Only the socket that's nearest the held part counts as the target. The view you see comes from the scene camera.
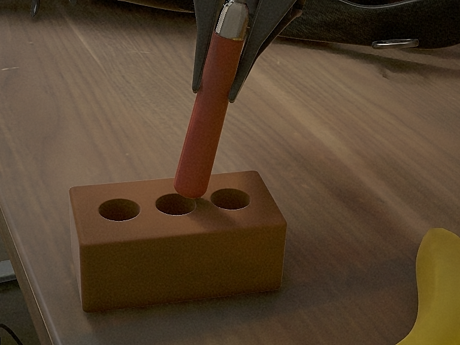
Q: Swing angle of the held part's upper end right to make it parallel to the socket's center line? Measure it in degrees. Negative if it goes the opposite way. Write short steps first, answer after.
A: Bottom at (188,194)
50 mm back along its center line: (210,106)
If it were straight, that would be at (192,103)
The difference has a component of 18.7 px right
At about 2.14 px/mm, that's 18.7 / 2.14 = 8.7 mm
Its upper end leans asin(8.7 / 50) = 10° that way, so its bottom points left
Answer: -10
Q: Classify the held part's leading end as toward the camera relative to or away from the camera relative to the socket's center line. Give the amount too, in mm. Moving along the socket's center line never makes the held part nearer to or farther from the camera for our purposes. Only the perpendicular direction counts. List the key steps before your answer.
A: Bottom at (188,194), socket at (175,204)
Gap along the axis ≈ 3.4 mm
Pushed straight in, it lands at (187,200)
Its miss has a component of 4.5 px away from the camera
Scale that way ≈ 1.07 px/mm
Offset = 4.5 / 1.07 = 4.2 mm
Answer: 4.2 mm away
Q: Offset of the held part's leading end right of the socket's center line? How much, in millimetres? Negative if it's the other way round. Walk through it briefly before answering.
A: Bottom at (188,194), socket at (175,204)
Gap along the axis ≈ 3.4 mm
Pushed straight in, it lands at (187,200)
Its miss has a component of 11.7 px right
Scale that way ≈ 2.02 px/mm
Offset = 11.7 / 2.02 = 5.8 mm
Answer: 5.8
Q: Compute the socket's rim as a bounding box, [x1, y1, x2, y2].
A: [155, 193, 196, 215]
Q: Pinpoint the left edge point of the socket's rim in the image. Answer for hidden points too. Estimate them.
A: (155,203)
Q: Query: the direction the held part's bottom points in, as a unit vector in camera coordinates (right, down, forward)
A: [-0.24, 0.83, 0.50]
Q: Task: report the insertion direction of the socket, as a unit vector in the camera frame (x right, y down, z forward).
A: [-0.06, 0.86, 0.50]
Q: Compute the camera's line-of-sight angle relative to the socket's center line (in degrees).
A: 58
